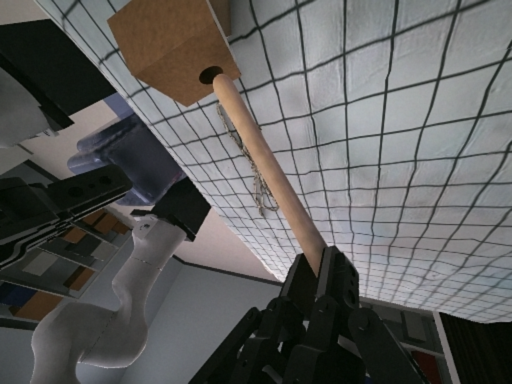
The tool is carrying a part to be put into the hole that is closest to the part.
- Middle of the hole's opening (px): (211, 75)
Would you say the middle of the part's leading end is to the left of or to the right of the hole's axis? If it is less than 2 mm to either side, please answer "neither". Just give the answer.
Right
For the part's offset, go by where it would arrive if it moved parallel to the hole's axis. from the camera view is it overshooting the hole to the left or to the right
to the right
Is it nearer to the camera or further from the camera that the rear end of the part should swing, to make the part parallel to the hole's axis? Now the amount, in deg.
Further, 11 deg
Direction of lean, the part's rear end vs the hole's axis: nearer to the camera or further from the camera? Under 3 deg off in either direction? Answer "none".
Nearer
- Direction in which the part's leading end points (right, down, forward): [-0.47, -0.87, 0.12]
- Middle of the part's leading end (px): (219, 80)
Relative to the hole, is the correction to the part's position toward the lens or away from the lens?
Away from the lens
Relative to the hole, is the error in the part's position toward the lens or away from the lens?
Toward the lens
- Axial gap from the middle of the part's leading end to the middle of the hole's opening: 14.8 mm
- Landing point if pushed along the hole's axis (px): (212, 63)
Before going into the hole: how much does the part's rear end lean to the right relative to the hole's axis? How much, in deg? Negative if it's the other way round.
6
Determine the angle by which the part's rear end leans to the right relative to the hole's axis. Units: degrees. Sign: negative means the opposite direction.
6
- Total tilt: 12 deg
